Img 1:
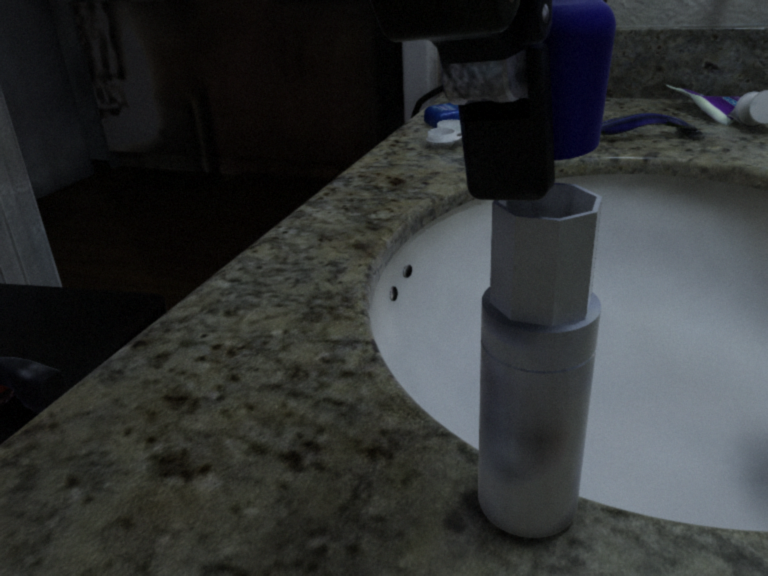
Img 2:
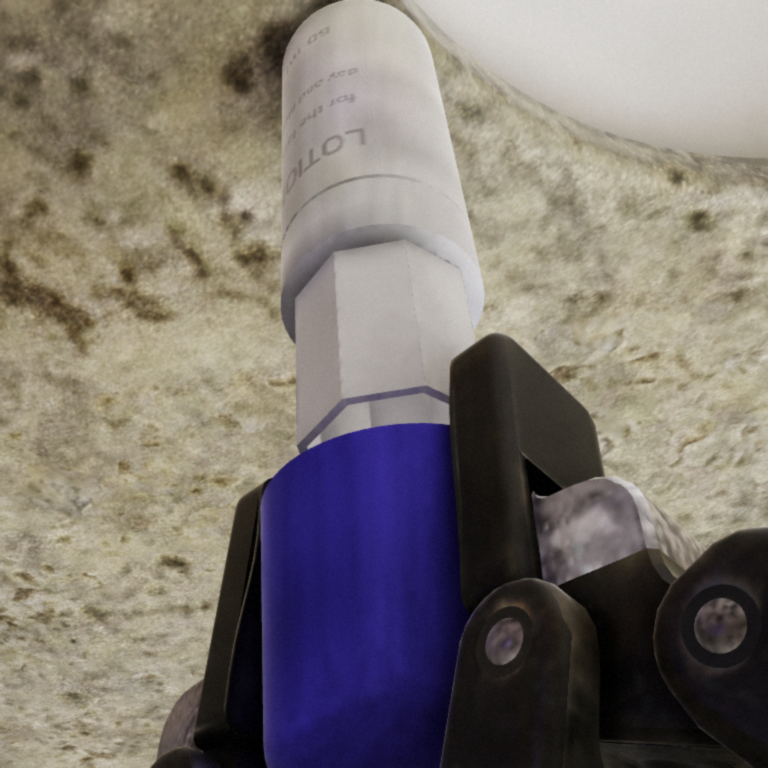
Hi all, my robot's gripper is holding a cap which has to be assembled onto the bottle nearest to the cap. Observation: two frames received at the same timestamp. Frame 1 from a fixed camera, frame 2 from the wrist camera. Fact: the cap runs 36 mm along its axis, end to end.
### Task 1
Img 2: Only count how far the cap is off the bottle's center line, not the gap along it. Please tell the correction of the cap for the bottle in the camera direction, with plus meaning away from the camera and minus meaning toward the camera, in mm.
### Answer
+9.0 mm

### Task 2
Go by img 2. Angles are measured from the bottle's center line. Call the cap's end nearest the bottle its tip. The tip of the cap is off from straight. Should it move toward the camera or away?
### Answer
away

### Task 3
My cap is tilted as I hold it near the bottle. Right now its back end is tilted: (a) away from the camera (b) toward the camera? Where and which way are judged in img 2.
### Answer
a

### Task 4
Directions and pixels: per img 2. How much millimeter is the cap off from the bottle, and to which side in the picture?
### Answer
0.6 mm to the left

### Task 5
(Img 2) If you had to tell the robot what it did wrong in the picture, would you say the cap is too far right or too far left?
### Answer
I'd say it's too far left.
